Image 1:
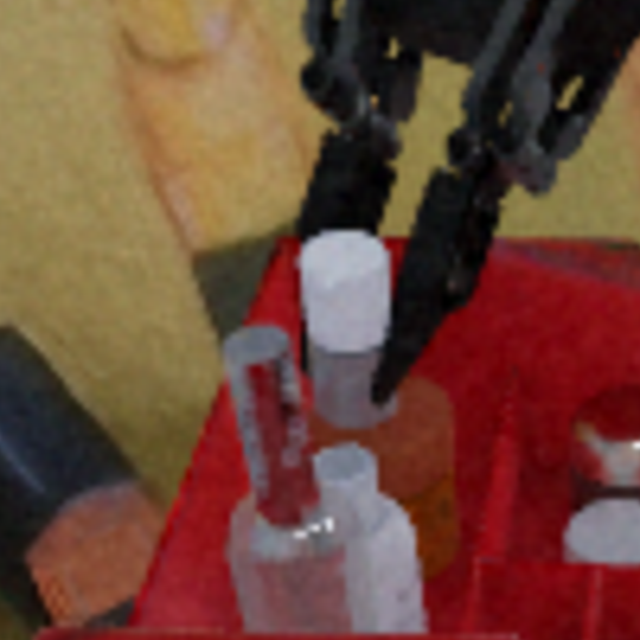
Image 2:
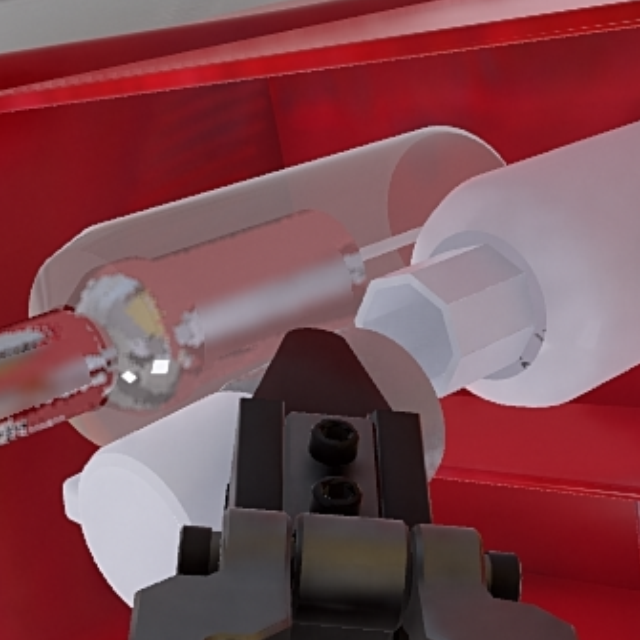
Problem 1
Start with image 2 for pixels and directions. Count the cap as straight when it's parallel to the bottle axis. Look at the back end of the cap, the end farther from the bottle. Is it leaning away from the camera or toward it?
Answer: Away
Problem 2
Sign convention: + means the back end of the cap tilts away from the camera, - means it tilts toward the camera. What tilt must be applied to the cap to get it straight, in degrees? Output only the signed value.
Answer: -2
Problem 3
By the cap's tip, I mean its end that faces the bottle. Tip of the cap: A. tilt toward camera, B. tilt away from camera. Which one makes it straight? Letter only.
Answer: B
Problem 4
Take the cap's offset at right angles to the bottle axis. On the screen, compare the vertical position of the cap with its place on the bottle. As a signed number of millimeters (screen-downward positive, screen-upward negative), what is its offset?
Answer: +7.6 mm
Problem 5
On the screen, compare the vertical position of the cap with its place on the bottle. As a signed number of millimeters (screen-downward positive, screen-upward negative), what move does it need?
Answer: -7.6 mm
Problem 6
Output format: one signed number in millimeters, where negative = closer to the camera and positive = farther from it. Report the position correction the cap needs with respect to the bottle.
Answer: 4.1
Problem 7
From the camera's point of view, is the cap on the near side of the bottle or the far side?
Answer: The near side.
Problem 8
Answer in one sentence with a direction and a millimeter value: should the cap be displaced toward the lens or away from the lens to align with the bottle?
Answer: It should be displaced 4.1 mm away from the lens.
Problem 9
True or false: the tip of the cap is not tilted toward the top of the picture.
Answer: False
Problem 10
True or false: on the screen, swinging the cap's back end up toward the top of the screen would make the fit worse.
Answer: False
